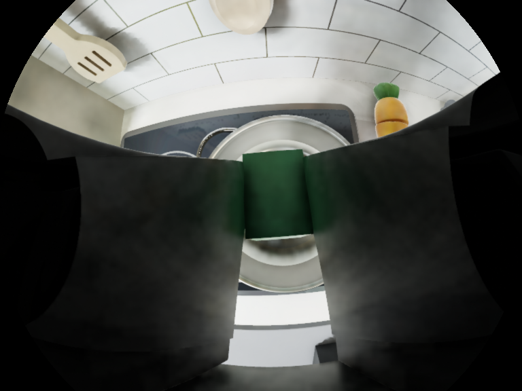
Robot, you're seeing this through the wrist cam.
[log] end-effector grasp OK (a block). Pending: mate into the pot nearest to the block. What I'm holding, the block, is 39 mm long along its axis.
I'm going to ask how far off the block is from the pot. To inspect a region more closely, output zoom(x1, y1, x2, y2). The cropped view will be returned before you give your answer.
zoom(140, 40, 430, 330)
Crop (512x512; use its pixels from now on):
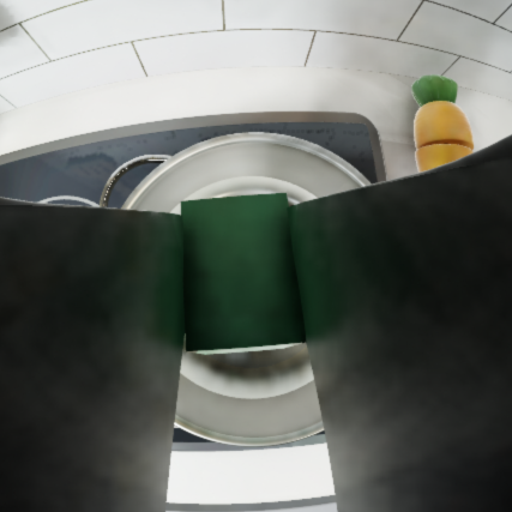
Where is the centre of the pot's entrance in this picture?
(260, 293)
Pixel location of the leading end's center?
(240, 298)
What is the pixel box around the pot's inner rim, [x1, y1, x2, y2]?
[104, 138, 405, 440]
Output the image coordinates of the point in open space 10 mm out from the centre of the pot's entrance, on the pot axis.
(262, 295)
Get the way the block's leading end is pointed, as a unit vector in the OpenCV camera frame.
[0.08, 0.26, 0.96]
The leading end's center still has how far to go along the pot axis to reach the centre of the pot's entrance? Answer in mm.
Can't tell exactly when looking along the axis: about 0 to 9 mm. A side view would help.
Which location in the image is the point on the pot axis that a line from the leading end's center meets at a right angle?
(261, 294)
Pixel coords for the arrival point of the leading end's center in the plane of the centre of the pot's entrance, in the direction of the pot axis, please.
(240, 297)
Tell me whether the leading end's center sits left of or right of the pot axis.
Left
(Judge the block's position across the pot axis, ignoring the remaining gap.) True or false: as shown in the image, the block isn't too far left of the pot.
False
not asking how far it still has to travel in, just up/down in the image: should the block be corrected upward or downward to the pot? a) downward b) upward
b
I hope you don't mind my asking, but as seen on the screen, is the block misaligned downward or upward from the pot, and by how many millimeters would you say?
Downward, 1 mm
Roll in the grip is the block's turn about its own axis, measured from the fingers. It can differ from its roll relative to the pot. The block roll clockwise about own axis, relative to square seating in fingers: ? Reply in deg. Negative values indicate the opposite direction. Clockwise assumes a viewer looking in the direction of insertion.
-1
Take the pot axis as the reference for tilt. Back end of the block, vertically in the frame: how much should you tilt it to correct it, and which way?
15°, down
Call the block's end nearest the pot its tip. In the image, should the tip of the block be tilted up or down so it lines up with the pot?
up
